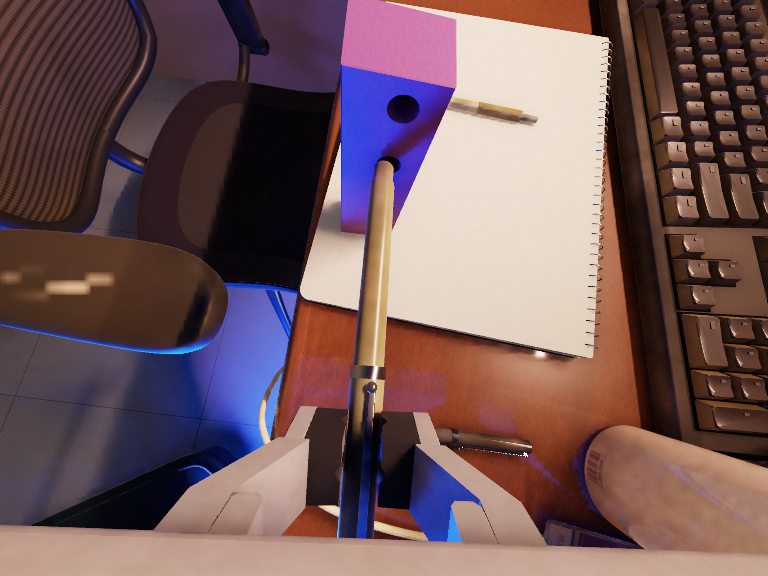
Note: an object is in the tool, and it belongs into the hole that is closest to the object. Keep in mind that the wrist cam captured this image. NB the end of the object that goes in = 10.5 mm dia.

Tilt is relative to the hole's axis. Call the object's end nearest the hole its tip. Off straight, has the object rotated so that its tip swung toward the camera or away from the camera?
Away from the camera

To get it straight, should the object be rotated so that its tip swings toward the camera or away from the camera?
Toward the camera

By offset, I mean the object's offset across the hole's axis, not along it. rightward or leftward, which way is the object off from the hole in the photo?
leftward

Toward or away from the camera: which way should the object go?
Away from the camera

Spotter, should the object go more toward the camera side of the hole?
No
